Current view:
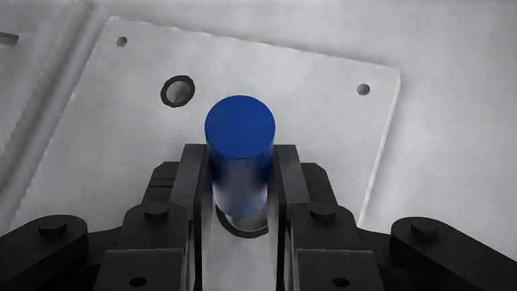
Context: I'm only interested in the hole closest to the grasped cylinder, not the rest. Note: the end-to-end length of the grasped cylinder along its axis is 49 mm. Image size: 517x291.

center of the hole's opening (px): [251, 204]
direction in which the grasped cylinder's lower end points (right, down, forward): [-0.03, 0.38, 0.93]
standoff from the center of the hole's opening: 5.6 mm
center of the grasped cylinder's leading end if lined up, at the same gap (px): [247, 198]
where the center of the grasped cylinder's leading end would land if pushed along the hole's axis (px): [244, 198]

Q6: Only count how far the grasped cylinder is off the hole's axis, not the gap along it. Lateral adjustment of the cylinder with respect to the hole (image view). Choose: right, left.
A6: Right

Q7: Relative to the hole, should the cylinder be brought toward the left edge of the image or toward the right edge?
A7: It should be brought toward the right edge.

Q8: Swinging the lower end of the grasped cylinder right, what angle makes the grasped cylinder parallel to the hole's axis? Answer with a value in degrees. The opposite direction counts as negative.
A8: 13

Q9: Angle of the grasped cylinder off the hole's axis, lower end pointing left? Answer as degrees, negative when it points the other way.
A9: 13

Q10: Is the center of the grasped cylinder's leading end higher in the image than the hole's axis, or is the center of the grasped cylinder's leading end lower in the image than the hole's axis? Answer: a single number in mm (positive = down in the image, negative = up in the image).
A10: -1.9

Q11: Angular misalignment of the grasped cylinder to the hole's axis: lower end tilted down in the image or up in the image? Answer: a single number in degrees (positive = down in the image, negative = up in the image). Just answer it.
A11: -1
